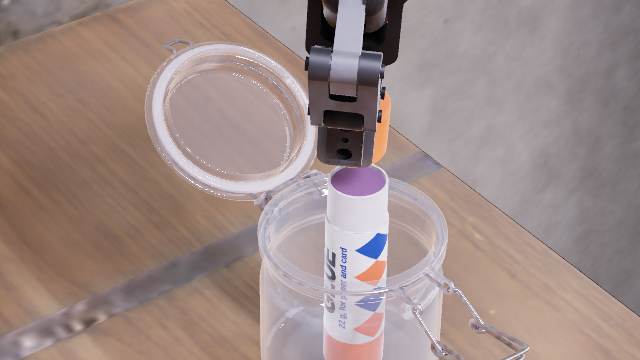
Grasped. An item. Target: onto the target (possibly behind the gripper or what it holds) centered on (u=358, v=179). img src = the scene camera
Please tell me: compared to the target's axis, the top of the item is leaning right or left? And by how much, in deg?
Right, 3°
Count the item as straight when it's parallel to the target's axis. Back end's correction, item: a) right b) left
b
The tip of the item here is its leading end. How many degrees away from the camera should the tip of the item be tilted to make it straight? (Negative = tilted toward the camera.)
-12°
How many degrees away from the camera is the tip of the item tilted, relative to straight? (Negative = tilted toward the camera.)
12°
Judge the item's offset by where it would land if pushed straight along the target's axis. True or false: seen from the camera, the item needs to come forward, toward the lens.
False
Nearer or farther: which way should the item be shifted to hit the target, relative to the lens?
Farther
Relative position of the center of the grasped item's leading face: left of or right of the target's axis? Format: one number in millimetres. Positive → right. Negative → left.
-2
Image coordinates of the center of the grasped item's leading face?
(353, 143)
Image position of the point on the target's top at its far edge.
(358, 161)
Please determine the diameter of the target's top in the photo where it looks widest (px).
60 px
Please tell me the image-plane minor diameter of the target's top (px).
36 px
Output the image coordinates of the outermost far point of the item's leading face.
(354, 118)
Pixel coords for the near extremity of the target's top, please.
(357, 197)
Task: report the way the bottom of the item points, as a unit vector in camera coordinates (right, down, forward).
[-0.05, 0.66, 0.75]
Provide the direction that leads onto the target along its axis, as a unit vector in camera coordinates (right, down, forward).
[-0.01, 0.80, 0.60]
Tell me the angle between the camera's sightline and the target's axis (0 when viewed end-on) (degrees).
53°
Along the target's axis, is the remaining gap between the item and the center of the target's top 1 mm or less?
No
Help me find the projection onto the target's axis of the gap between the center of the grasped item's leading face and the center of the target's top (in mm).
20 mm
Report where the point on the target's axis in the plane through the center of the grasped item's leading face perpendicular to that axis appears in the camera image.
(359, 140)
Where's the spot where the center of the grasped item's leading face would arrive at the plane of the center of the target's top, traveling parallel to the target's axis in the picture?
(352, 182)
